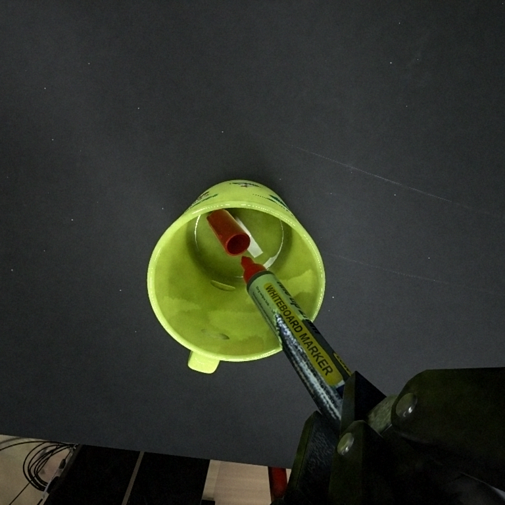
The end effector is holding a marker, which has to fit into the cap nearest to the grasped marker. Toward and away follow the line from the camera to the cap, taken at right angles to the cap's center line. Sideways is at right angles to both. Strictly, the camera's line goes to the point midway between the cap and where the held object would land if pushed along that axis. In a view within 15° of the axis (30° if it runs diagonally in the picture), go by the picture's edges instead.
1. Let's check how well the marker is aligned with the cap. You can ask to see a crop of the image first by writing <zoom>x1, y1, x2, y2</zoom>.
<zoom>200, 200, 300, 300</zoom>
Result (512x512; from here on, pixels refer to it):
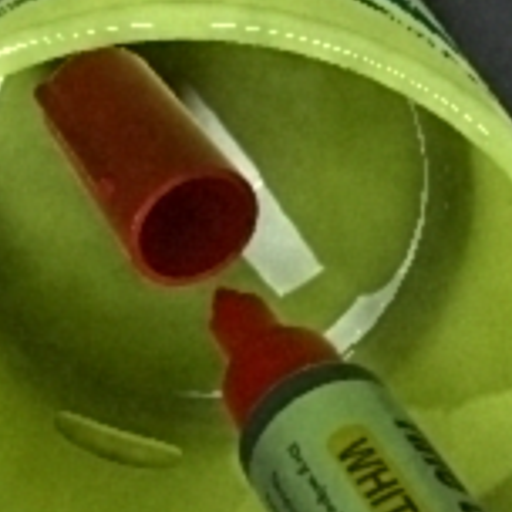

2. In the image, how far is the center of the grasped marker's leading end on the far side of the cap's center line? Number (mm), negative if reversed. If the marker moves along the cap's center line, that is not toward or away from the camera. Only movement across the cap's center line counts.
1

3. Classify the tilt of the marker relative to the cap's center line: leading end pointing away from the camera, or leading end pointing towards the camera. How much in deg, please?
away, 4°

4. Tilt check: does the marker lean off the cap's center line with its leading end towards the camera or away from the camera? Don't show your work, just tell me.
away

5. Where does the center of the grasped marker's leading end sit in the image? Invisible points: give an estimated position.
(219, 291)

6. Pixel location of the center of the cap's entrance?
(195, 228)

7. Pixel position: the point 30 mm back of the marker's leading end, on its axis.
(325, 445)

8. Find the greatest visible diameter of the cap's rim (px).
120 px

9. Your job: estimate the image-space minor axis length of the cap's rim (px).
88 px

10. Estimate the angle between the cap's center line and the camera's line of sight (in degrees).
43°

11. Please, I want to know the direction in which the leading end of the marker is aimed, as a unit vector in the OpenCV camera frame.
[-0.40, -0.53, 0.75]

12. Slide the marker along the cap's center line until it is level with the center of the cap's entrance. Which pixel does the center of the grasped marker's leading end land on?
(182, 241)

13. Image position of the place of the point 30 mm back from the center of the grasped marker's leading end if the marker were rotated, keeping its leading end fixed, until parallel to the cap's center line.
(337, 452)

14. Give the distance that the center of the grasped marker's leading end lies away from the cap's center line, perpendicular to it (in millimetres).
2 mm
